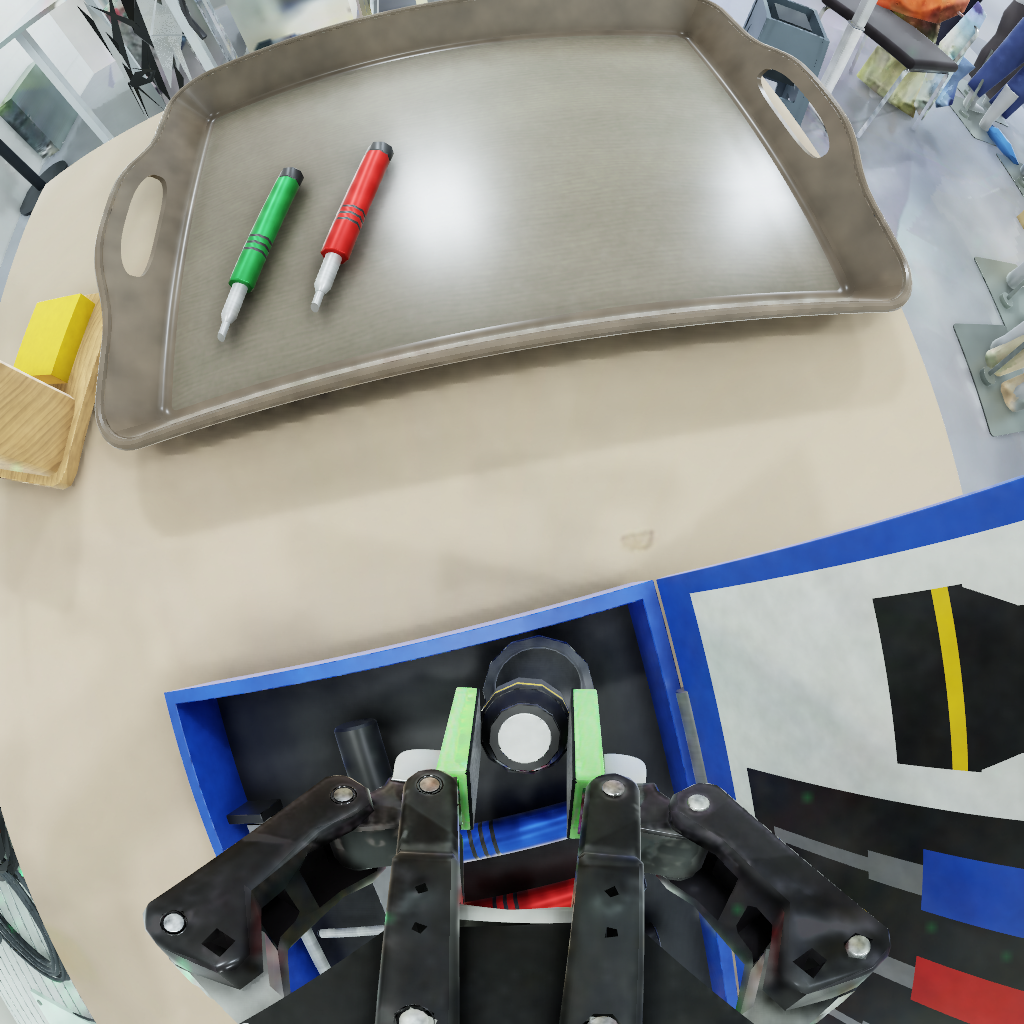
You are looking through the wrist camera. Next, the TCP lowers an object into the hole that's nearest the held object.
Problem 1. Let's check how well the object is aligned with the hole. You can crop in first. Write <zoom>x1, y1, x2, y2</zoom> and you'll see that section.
<zoom>420, 570, 660, 810</zoom>
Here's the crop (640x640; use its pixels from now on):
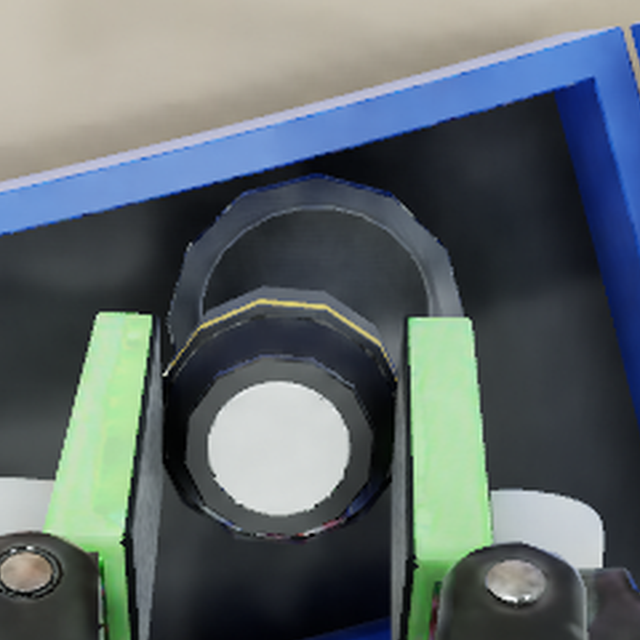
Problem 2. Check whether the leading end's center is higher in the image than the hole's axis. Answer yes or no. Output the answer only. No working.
no
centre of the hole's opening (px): (316, 323)
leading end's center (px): (283, 397)
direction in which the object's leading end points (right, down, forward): [0.05, 0.17, 0.98]
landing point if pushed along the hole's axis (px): (284, 375)
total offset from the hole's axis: 8.3 mm
